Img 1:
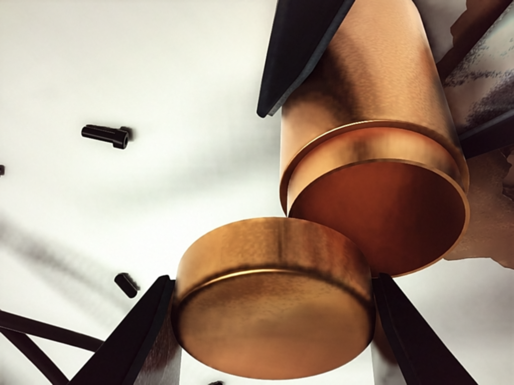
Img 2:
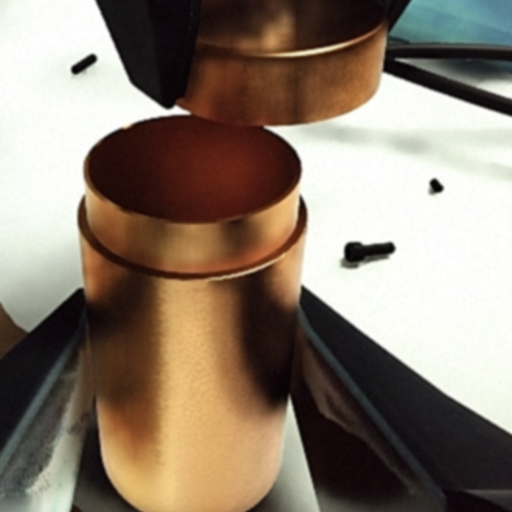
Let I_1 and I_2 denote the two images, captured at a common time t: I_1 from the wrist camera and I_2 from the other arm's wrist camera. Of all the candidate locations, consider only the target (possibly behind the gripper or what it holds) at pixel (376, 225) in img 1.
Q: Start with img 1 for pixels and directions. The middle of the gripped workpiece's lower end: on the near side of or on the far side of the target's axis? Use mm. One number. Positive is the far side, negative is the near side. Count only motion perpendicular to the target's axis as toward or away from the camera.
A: 6.5
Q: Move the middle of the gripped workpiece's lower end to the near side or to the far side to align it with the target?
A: Near side
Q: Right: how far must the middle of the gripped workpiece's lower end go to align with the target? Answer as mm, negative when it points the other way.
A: 18.0
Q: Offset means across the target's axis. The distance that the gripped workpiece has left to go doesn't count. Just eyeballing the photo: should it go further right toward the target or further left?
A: It should go further right.
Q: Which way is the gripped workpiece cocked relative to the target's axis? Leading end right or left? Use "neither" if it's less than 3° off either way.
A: neither
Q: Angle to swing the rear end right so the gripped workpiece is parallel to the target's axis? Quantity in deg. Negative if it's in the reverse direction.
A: -1
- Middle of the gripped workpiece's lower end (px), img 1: (273, 281)
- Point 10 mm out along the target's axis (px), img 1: (382, 272)
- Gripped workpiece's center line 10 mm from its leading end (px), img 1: (273, 331)
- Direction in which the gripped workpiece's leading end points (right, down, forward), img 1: [0.02, -0.70, 0.71]
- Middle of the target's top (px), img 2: (191, 162)
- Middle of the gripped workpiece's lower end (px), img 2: (266, 76)
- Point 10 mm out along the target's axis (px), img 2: (191, 96)
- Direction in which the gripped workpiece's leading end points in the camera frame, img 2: [0.06, 0.83, 0.55]
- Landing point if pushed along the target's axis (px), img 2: (263, 112)
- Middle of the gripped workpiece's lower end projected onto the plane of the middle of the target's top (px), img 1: (274, 253)
